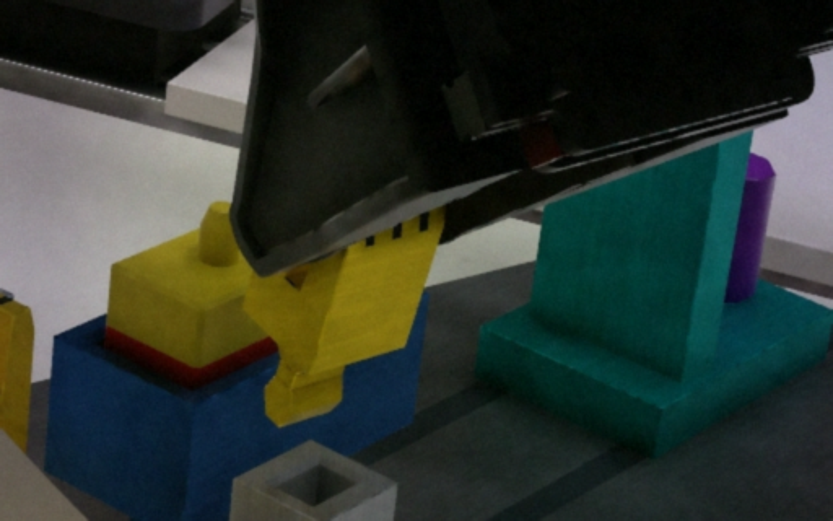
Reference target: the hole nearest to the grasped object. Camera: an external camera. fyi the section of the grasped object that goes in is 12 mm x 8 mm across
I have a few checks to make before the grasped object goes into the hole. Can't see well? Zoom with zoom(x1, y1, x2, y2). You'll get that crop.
zoom(60, 101, 480, 521)
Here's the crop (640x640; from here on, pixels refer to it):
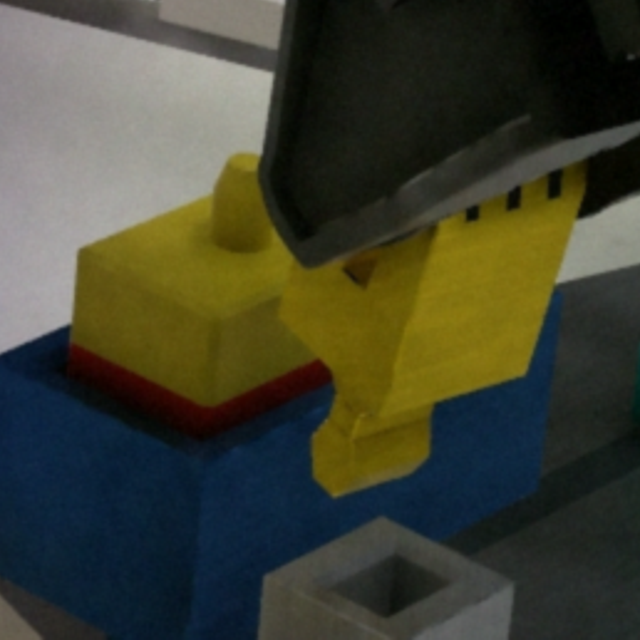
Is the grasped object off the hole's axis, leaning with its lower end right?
no
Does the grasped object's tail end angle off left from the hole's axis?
no
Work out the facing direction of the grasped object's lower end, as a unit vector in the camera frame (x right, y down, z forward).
[-0.25, 0.79, 0.56]
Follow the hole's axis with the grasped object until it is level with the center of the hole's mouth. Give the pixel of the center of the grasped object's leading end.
[349, 582]
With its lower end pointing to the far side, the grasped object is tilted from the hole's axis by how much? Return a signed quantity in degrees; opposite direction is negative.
9
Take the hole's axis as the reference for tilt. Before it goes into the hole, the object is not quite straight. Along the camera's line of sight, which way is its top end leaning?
Toward the camera
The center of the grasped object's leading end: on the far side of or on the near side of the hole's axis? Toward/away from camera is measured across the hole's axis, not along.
near side
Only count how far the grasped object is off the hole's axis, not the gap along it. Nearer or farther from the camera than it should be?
nearer
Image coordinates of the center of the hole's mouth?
[390, 577]
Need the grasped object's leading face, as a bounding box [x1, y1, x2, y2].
[308, 450, 414, 502]
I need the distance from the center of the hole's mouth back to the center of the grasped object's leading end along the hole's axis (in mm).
14
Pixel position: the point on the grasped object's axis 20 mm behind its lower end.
[402, 342]
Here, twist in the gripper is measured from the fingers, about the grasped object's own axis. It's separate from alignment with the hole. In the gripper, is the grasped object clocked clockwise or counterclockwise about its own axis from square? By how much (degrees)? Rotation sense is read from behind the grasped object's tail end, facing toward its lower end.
0°
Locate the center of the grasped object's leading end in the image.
[361, 476]
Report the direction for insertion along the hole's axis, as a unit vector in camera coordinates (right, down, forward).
[-0.11, 0.89, 0.43]
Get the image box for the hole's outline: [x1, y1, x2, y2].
[317, 541, 462, 615]
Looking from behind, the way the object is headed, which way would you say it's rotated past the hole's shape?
Clockwise.
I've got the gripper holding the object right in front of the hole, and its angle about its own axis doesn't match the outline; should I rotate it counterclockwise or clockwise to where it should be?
Rotate it 11° counterclockwise.
